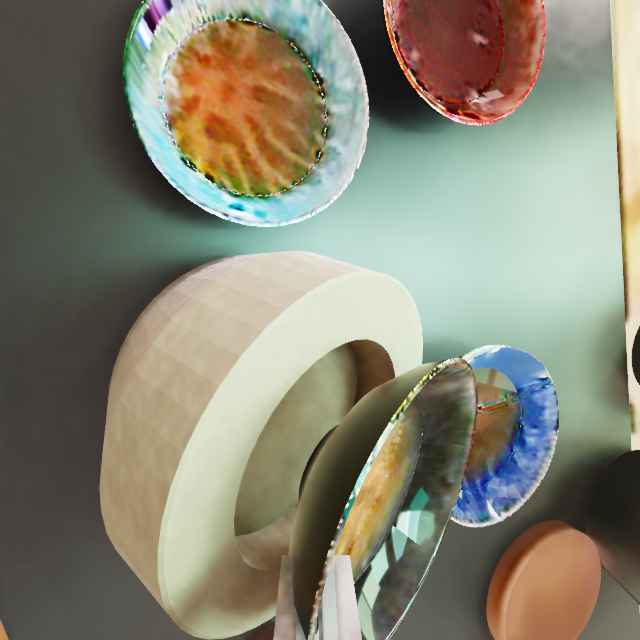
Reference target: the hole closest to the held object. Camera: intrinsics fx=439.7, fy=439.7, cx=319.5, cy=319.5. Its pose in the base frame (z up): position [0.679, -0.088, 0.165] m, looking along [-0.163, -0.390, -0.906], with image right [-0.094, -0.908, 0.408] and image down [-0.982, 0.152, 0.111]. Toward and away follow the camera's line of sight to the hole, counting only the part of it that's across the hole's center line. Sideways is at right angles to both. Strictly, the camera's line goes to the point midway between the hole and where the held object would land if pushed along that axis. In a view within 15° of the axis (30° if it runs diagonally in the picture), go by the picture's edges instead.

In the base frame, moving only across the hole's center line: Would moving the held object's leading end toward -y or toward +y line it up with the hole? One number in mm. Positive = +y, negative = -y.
-2.1
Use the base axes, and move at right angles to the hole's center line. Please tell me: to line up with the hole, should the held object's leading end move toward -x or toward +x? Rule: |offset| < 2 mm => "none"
+x
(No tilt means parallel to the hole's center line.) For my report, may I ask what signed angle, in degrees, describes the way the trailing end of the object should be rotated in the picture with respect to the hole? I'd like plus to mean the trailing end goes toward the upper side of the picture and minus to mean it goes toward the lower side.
-3°
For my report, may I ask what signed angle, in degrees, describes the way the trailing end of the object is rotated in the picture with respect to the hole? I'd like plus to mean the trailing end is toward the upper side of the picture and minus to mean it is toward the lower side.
+3°
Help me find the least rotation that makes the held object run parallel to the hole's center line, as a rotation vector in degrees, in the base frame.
[-2, -2, -2]
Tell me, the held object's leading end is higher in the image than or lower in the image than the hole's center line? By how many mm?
lower, 3.6 mm
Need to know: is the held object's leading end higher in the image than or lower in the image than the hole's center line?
lower
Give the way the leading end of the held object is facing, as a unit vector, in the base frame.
[0.23, 0.45, -0.86]
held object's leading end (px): (330,469)
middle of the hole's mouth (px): (329,453)
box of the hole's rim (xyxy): [234, 339, 395, 570]
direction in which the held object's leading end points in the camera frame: [-0.78, -0.25, 0.57]
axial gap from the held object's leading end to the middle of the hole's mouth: 2.4 mm
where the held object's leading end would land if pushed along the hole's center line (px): (324,465)
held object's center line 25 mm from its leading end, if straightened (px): (404,517)
